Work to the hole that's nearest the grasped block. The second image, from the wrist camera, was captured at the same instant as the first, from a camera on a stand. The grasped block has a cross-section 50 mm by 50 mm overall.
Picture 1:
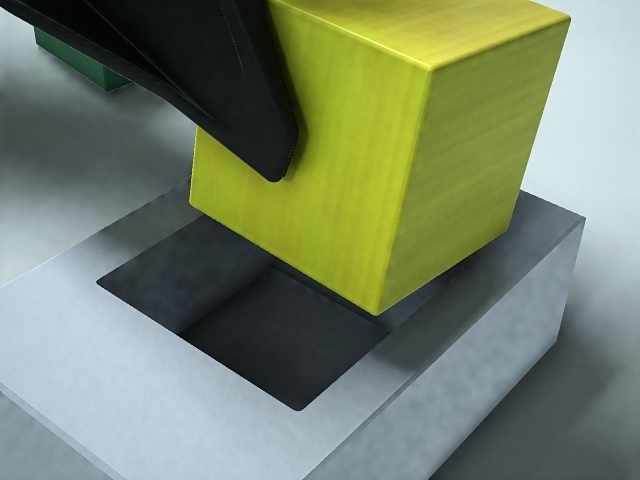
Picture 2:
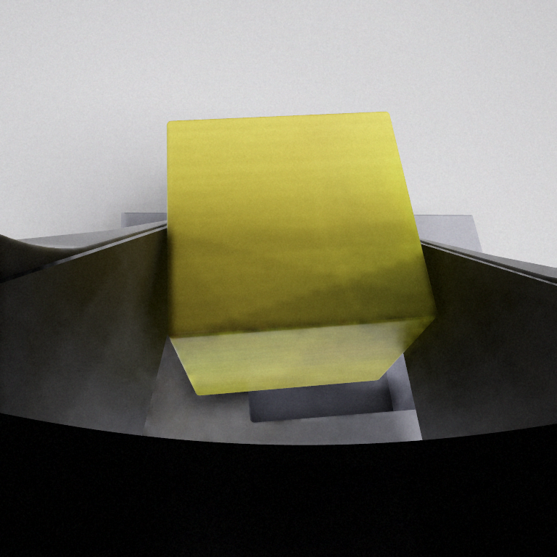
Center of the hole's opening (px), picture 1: (283, 274)
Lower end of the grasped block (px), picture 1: (352, 218)
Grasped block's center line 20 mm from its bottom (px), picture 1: (368, 135)
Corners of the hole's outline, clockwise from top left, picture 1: (93, 282), (272, 172), (465, 267), (298, 413)
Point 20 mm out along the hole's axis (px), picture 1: (284, 196)
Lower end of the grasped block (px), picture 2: (280, 302)
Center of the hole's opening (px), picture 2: (332, 322)
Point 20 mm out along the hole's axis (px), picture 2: (353, 300)
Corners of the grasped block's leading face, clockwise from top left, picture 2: (191, 233), (351, 223), (379, 380), (196, 396)
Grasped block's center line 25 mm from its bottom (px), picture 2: (285, 264)
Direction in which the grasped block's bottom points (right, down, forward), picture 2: [-0.04, 0.42, 0.91]
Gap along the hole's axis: 7.2 mm
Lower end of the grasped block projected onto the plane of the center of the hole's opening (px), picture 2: (275, 311)
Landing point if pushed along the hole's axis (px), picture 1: (350, 245)

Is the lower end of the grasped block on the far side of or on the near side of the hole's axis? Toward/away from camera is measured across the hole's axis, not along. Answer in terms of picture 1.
Far side

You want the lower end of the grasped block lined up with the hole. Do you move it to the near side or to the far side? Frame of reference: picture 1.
Near side

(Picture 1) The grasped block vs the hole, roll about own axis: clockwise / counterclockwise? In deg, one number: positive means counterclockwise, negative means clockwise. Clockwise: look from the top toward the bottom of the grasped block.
-1

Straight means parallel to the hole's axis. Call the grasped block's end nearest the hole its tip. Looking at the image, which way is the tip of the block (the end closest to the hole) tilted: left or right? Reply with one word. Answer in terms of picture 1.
left

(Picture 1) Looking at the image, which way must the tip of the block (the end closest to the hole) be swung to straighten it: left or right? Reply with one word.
right

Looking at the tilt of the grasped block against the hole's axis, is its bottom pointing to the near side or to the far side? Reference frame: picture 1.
Near side

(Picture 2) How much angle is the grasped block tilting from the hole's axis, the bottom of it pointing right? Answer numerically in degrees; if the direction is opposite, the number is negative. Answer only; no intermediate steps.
8

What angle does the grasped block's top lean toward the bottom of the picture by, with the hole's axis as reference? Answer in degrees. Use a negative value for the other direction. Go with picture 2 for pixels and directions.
-2

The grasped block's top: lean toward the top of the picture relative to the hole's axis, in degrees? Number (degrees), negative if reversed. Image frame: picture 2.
2
